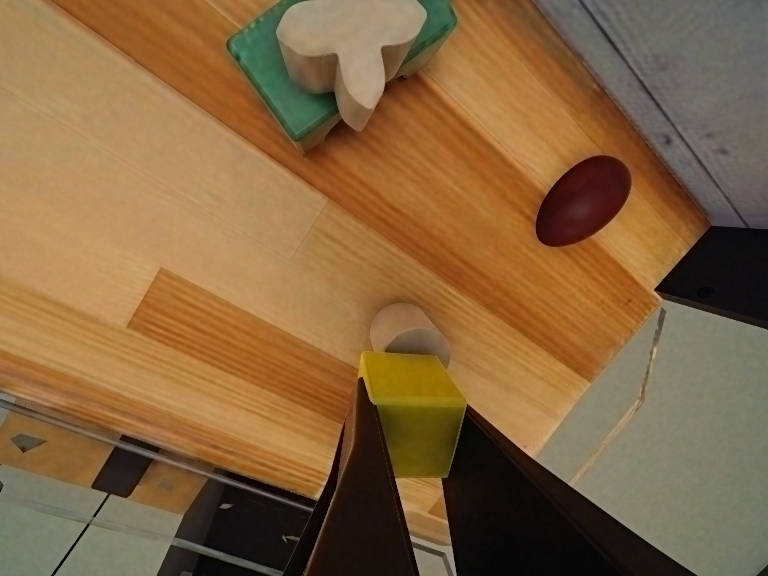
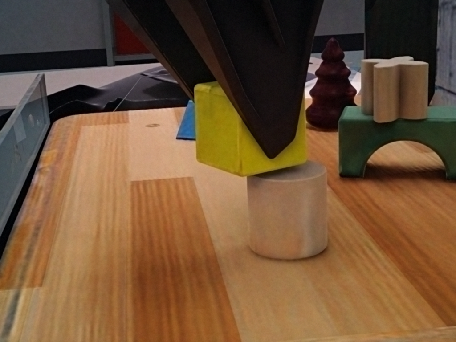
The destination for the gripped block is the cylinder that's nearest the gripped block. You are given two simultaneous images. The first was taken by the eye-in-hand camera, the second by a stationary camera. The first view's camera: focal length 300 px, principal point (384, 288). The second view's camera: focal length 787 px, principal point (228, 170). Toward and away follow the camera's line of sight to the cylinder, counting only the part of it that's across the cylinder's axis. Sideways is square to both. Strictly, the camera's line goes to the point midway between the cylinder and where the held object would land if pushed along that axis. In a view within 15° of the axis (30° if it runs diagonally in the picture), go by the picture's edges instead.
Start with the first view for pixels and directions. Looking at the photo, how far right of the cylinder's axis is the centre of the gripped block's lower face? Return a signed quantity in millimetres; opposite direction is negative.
-12.0

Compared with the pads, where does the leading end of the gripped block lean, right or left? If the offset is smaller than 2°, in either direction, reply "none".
none

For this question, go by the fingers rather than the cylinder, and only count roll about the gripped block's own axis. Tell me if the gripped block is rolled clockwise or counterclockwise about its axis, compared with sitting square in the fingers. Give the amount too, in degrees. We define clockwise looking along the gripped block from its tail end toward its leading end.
Counterclockwise, 5°

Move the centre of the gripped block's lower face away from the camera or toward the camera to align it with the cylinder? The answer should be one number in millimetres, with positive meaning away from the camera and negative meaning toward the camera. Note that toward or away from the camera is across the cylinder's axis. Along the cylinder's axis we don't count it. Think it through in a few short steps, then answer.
The first view: leading end at (393, 386), cylinder at (416, 361)
The second view: leading end at (251, 163), cylinder at (286, 168)
Let g be the gap along the axis, d the offset away from the first view's camera, and s the offset to the right in the first view
s ≈ -12.0 mm
In the first view it looks 3.9 mm out along the axis: 0.56 g + 0.83 d + 0.07 s = 3.9
In the second view it looks 2.2 mm out along the axis: 0.96 g - 0.26 d - 0.1 s = 2.2
Solving: g = 2.2 mm, d = 4.2 mm
Final answer: -4.2
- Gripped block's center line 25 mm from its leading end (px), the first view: (409, 433)
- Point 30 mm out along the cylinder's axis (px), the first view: (445, 412)
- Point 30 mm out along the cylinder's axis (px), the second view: (284, 86)
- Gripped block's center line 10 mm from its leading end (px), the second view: (249, 136)
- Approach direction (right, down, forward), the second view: [0.04, 0.96, 0.28]
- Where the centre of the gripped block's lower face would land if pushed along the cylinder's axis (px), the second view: (251, 168)
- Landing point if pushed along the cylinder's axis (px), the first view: (392, 383)

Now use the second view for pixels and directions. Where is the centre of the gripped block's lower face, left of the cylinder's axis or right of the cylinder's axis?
Left

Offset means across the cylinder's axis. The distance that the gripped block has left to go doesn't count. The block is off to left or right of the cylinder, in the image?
Left
